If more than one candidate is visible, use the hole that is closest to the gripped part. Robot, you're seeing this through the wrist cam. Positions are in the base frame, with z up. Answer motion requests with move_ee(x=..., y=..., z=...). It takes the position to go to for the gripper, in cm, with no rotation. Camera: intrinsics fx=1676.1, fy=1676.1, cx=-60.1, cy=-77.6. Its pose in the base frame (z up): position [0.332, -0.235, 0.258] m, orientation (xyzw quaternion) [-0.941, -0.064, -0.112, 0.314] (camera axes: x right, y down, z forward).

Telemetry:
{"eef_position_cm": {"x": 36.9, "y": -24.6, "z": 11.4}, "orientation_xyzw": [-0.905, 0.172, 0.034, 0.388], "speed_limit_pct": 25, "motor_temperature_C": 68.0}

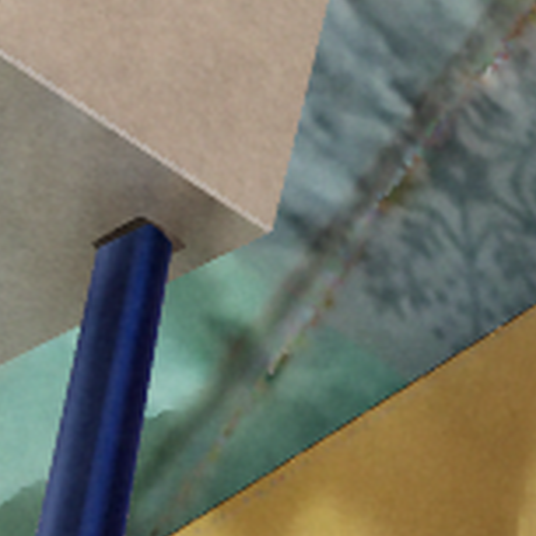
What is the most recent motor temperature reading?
68.0 C
